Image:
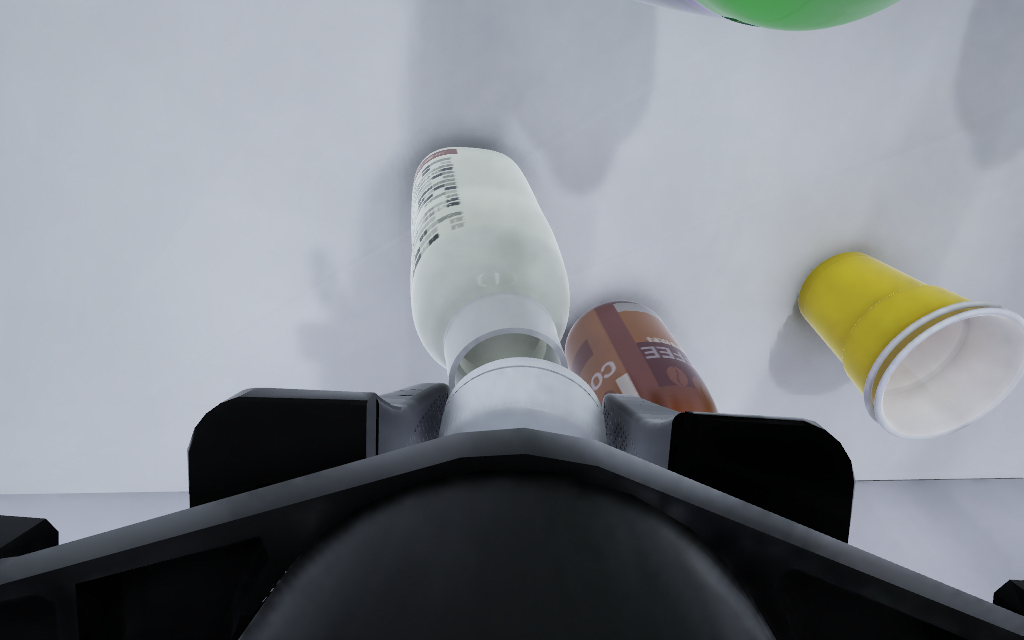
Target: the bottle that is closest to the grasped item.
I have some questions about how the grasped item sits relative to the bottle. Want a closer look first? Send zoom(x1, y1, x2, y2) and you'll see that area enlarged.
zoom(390, 260, 650, 520)
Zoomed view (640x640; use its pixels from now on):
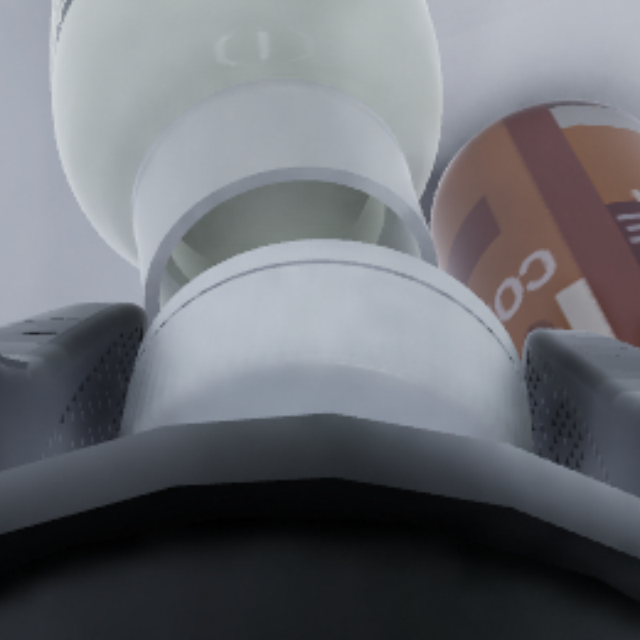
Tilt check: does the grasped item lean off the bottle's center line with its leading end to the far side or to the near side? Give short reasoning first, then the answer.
If it were straight, the grasped item would be seen about 43° from end-on
It's seen about 38° from end-on
Its rear end leans 43 - 38 = 5° to the near side, so its leading end points to the far side
Answer: Far side
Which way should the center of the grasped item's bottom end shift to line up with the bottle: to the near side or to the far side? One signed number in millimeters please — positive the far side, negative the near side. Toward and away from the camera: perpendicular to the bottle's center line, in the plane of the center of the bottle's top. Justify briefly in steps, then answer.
Leading end at [328, 409], bottle at [293, 292]
Gap along the axis ≈ 22.7 mm
Pushed straight on, it lands at [295, 273]
Its miss has a component of 18.4 px to the near side
Scale that way ≈ 7.15 px/mm
Offset = 18.4 / 7.15 = 2.6 mm
Answer: 2.6
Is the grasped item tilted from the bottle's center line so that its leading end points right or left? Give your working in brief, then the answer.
Leading end at [328, 409]
10 mm back along its center line: [324, 476]
If it were straight, that would be at [345, 481]
The difference has a component of 19.8 px left
At about 10.86 px/mm, that's 19.8 / 10.86 = 1.8 mm
Its rear end leans asin(1.8 / 10) = 10° that way, so its leading end points right
Answer: Right
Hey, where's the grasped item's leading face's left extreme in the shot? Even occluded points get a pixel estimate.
[137, 433]
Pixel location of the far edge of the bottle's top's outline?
[319, 402]
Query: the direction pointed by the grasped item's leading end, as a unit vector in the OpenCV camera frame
[0.06, -0.46, 0.89]
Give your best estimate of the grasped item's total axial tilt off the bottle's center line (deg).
12°
